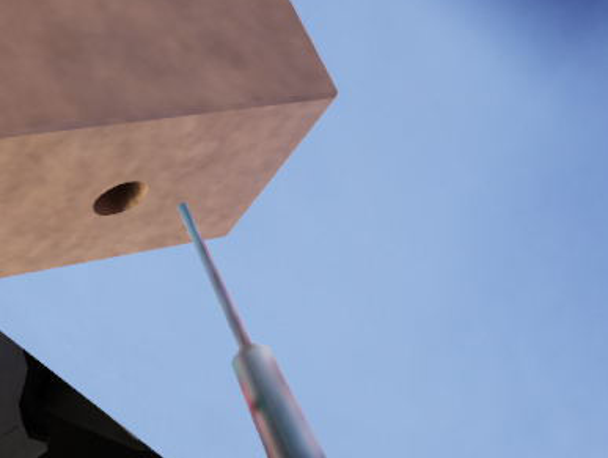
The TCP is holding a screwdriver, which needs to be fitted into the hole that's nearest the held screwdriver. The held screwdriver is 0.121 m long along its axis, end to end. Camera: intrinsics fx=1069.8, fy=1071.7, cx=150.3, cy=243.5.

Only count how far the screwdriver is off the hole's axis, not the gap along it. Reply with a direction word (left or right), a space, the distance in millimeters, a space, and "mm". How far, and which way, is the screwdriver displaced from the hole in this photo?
right 6.1 mm
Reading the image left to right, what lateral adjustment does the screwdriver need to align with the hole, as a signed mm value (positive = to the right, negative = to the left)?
-6.1 mm
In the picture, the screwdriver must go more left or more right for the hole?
More left
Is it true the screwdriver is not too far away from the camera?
No
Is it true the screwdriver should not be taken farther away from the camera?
Yes
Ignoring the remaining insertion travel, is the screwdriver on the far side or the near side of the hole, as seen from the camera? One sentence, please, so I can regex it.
It is on the far side.
